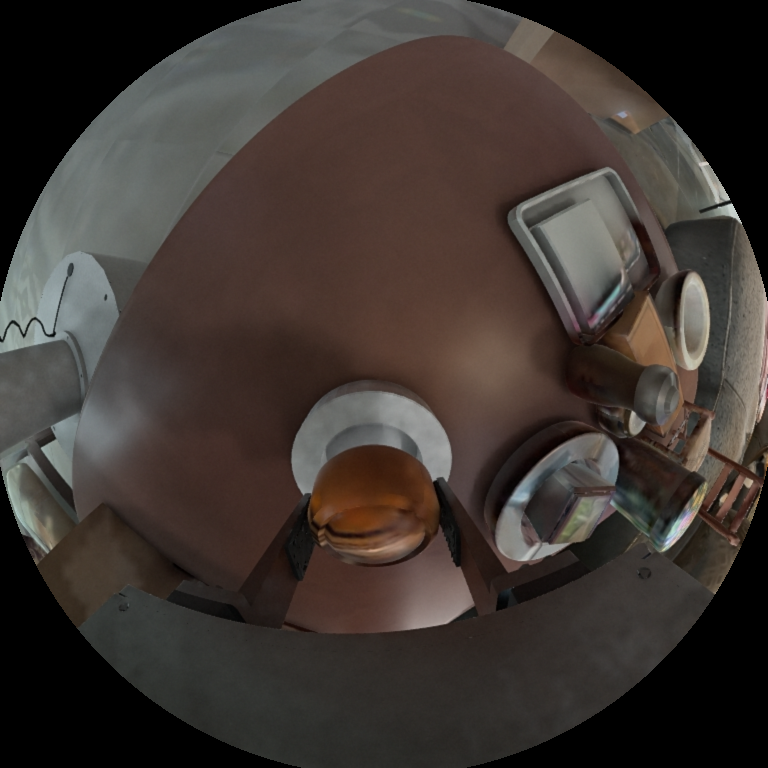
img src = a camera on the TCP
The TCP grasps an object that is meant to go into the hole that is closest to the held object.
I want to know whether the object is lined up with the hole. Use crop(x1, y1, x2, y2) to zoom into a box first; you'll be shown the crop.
crop(270, 400, 490, 620)
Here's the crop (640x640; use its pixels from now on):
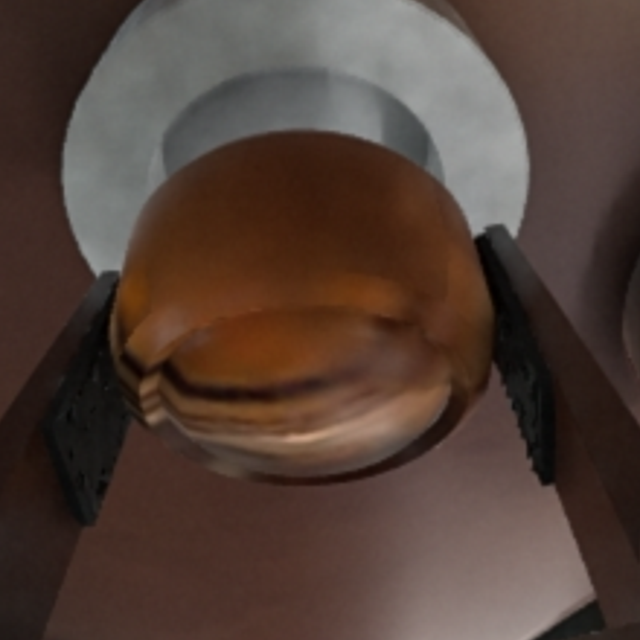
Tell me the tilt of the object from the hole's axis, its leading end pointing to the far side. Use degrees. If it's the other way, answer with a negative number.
-9
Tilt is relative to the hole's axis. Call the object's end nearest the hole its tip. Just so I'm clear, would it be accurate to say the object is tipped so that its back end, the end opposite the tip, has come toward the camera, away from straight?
No
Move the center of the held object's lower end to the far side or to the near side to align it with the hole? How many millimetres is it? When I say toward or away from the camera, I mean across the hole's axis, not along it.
far side, 8 mm
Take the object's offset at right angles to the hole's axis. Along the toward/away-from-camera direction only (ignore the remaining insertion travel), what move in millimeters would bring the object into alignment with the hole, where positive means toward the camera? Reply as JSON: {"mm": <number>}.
{"mm": -8}
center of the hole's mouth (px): (296, 204)
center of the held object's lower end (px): (300, 253)
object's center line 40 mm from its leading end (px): (305, 416)
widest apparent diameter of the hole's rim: 299 px
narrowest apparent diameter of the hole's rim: 250 px
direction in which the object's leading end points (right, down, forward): [-0.05, -0.38, 0.92]
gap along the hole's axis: 32 mm
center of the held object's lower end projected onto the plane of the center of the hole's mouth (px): (298, 176)
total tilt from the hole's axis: 9 deg
